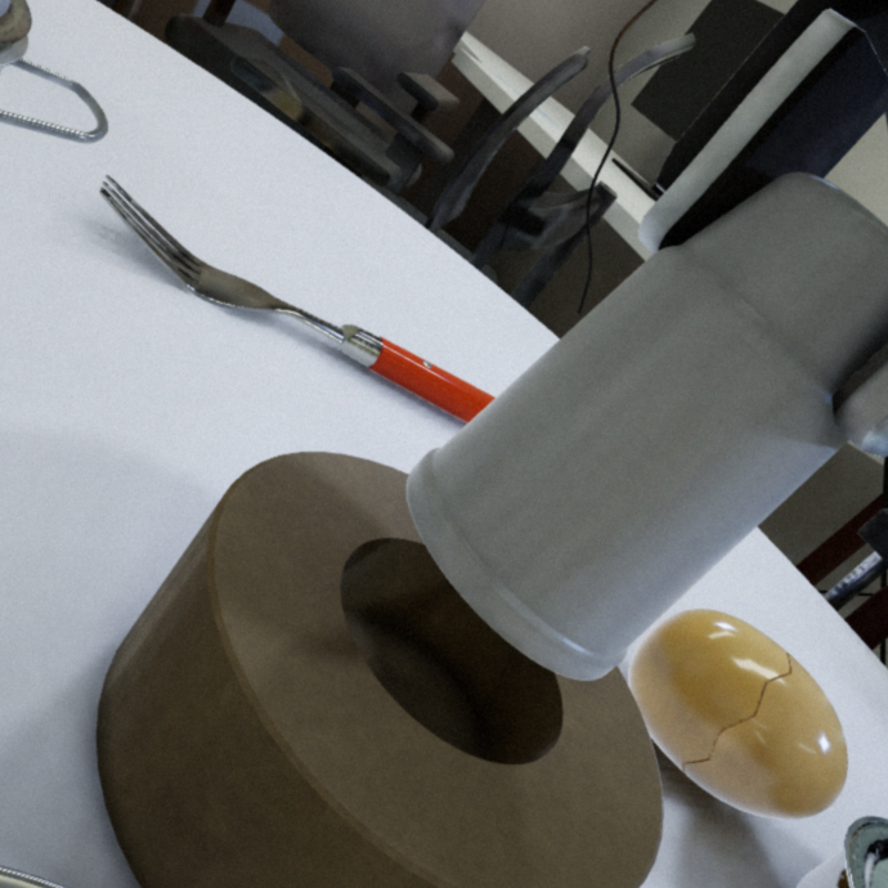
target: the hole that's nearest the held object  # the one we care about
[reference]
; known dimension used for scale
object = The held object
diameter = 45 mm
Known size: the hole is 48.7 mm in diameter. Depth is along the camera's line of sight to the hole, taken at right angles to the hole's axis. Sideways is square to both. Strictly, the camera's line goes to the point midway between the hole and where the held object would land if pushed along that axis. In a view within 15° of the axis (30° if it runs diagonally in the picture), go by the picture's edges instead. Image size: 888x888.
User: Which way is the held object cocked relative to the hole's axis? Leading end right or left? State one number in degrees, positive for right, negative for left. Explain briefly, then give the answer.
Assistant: Leading end at (506, 569)
50 mm back along its center line: (746, 347)
If it were straight, that would be at (729, 335)
The difference has a component of 20.7 px right
At about 7.21 px/mm, that's 20.7 / 7.21 = 2.9 mm
Its tail end leans asin(2.9 / 50) = 3° that way, so its leading end points left
Final answer: -3
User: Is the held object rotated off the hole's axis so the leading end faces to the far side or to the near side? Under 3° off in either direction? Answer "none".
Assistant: Near side
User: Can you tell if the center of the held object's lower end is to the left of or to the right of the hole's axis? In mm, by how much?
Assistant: Left, 2.4 mm
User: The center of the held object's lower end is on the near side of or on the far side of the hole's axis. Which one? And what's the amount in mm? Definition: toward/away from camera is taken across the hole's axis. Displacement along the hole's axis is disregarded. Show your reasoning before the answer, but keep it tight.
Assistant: Leading end at (506, 569), hole at (456, 640)
Gap along the axis ≈ 19.8 mm
Pushed straight in, it lands at (435, 642)
Its miss has a component of 15.9 px to the near side
Scale that way ≈ 3.1 px/mm
Offset = 15.9 / 3.1 = 5.1 mm
Final answer: Near side, 5.1 mm
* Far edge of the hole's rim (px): (500, 594)
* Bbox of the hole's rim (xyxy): [340, 538, 562, 763]
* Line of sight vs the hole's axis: 58°
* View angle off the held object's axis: 70°
